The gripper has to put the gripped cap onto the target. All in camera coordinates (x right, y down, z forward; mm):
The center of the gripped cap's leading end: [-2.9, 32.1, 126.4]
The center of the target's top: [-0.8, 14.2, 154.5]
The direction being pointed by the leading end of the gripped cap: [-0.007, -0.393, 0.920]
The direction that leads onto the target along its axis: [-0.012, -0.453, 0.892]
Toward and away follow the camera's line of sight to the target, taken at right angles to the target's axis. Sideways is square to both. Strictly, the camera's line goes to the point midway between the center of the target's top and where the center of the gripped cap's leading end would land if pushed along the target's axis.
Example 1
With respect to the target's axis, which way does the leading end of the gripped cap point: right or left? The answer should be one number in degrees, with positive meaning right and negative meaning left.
0

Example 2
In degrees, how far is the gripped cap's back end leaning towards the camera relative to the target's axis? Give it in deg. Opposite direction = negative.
4

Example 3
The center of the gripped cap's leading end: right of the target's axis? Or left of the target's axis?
Left

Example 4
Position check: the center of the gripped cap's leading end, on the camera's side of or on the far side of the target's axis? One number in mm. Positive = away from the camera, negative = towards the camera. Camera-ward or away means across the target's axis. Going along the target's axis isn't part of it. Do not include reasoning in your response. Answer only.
3
